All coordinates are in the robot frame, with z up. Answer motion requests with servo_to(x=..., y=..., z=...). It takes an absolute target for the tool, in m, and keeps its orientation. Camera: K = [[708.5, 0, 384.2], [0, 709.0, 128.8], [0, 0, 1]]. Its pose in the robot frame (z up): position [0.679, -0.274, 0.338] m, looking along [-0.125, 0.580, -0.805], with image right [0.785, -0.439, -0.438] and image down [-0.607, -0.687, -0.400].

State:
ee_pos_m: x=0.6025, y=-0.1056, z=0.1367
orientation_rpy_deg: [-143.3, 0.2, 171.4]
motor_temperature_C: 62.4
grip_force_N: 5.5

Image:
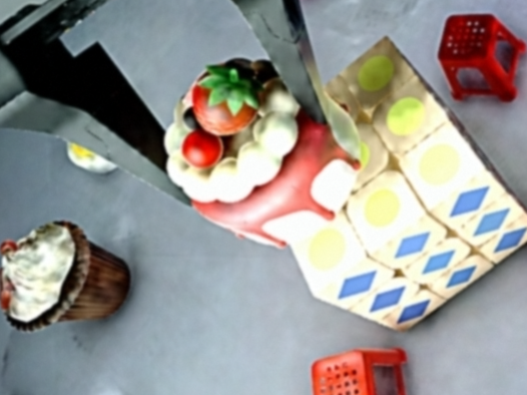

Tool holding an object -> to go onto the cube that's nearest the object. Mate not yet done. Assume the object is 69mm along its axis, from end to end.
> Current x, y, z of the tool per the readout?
x=0.6025, y=-0.1056, z=0.1367
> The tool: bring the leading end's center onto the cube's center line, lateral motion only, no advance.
servo_to(x=0.6218, y=-0.1047, z=0.1367)
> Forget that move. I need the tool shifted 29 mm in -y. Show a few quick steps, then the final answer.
Now at x=0.6025, y=-0.1056, z=0.1367
Move by x=0.0000, y=-0.0290, z=0.0000
x: 0.6025 + 0.0000 = 0.6025
y: -0.1056 - 0.0290 = -0.1346
z: 0.1367 + 0.0000 = 0.1367
Final answer: servo_to(x=0.6025, y=-0.1346, z=0.1367)
